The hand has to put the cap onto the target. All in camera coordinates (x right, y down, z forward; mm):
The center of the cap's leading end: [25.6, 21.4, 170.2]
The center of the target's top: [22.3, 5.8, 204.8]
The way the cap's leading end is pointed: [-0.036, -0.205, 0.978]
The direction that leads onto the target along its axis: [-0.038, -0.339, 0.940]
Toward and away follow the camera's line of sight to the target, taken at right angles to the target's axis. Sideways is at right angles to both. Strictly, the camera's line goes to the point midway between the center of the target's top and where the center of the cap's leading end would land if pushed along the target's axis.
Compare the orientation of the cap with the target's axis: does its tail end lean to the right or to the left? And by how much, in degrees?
3° right
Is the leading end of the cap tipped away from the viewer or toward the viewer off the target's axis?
Away
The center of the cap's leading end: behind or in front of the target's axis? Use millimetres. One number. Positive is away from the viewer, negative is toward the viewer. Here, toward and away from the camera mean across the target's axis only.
3
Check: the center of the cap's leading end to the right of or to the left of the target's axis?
Right
